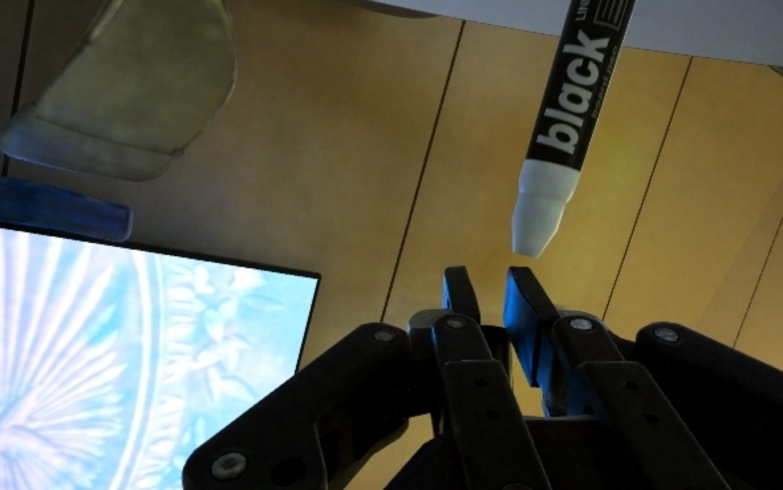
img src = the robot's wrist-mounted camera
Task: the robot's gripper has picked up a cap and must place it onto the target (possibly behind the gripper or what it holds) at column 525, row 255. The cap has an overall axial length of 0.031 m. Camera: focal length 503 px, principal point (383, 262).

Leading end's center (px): (486, 329)
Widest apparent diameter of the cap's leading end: 49 px
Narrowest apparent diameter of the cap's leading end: 10 px
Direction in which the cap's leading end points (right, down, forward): [0.02, -1.00, -0.09]
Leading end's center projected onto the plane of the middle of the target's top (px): (510, 251)
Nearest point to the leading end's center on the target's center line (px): (501, 332)

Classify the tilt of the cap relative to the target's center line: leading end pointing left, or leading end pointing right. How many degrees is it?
Left, 14°

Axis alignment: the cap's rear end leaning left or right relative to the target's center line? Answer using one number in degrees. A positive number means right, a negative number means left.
14

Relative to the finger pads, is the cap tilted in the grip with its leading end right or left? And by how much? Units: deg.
Unclear from this view: probably between 27° left and 13° right. I'd look again from closer, or from another side.

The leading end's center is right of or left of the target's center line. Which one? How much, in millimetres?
Left, 4.7 mm
